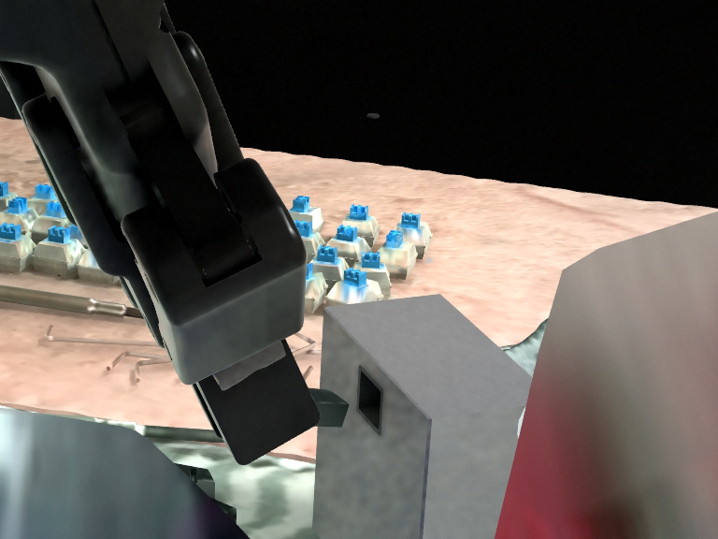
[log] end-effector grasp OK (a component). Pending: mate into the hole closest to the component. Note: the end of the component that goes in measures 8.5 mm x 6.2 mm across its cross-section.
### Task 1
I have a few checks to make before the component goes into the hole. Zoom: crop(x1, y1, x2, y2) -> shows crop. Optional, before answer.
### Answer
crop(290, 330, 420, 460)
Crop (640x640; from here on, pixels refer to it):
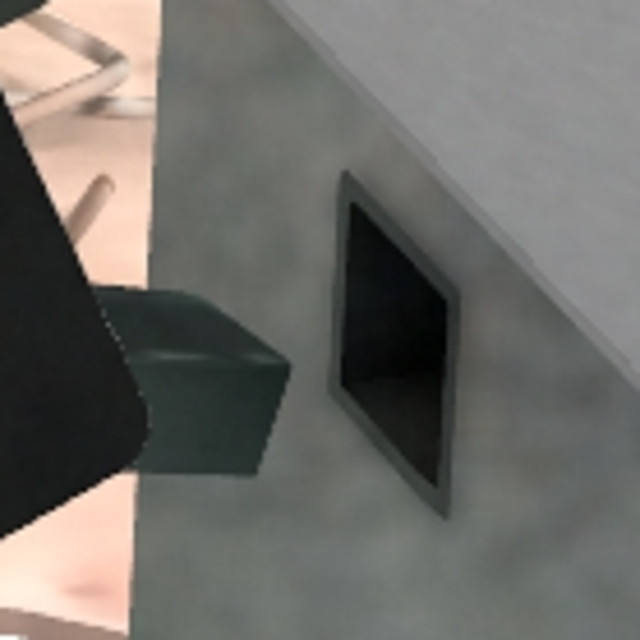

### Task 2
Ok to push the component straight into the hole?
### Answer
No. Swing the component's rear end 12° toward the bottom of the picture and 8° further from the camera, pivoting on its leading end. Turn it 4° anticlockwise, as seen from its rear end. Shift the component 1.7 mm toward the top of the picture and 3.2 mm further from the camera. Then guide it straight in.

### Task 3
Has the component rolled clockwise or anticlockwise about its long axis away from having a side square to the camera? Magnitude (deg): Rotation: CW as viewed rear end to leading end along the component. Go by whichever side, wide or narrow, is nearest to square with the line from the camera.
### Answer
clockwise, 27°
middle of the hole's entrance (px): (393, 344)
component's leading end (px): (260, 398)
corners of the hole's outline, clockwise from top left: (349, 195), (450, 303), (438, 496), (338, 383)
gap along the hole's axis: 8.4 mm
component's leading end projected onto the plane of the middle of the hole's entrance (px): (422, 376)
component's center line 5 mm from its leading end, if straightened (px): (162, 412)
